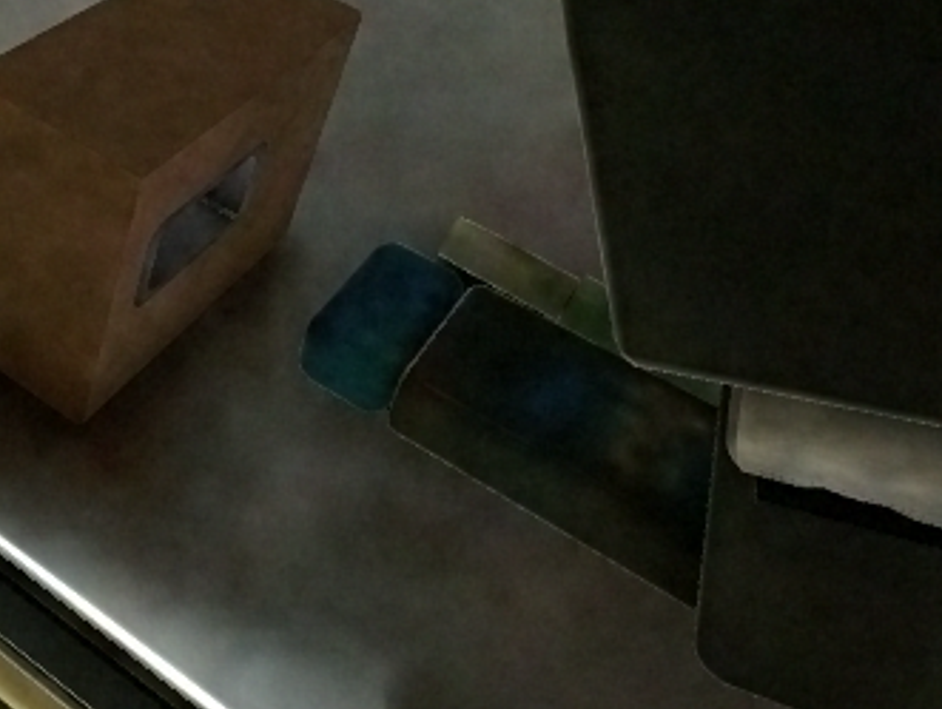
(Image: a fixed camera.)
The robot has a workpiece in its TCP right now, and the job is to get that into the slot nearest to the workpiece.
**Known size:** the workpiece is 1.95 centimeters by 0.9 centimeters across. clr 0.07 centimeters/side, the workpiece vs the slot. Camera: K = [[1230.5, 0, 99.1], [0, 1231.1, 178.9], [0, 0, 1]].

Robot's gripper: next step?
Twist the workpiece 4.3 degrees clockwise, as seen from its tail end. Then slide it straight in.

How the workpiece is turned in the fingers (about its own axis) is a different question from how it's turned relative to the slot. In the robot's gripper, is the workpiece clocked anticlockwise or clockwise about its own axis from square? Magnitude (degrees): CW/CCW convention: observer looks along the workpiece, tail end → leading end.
9.5 degrees anticlockwise

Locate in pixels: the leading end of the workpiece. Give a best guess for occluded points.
x=337, y=299

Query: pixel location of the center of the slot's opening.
x=203, y=221

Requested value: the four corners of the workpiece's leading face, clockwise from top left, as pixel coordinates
x=385, y=228, x=368, y=281, x=286, y=374, x=302, y=319

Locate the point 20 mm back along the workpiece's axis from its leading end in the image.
x=505, y=393

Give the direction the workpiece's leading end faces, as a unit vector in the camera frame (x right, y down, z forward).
[-0.79, -0.45, 0.41]

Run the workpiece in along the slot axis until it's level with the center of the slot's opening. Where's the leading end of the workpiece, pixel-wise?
x=204, y=221

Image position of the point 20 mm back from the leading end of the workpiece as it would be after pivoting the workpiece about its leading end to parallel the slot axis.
x=504, y=397
